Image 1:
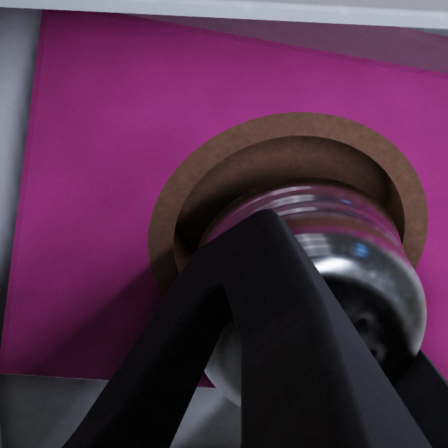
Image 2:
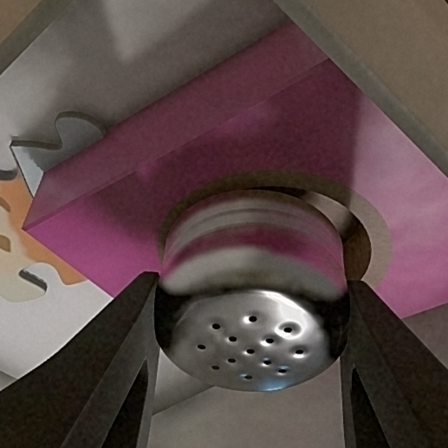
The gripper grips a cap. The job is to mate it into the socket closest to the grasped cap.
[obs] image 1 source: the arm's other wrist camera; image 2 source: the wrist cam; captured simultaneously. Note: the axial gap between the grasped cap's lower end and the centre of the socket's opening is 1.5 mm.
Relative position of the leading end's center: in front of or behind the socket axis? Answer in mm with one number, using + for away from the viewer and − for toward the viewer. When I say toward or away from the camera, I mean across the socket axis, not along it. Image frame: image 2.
-2.0
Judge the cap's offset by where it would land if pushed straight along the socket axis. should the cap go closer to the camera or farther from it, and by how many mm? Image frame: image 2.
farther from the camera, 2.0 mm
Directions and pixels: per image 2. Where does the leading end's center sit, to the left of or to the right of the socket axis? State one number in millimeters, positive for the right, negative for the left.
-3.8
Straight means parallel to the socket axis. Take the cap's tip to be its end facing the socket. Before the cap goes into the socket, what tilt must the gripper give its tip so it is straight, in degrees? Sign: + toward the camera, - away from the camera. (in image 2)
+2°
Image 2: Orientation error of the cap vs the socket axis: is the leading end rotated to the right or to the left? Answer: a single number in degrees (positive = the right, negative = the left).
0
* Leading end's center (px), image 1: (299, 265)
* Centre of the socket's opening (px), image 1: (291, 239)
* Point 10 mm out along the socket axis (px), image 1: (301, 275)
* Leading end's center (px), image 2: (253, 254)
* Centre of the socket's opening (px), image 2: (273, 256)
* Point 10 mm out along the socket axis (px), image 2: (273, 298)
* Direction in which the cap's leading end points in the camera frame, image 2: [0.03, -0.62, 0.78]
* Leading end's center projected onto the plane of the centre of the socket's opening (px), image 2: (254, 248)
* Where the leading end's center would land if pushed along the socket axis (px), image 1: (298, 260)
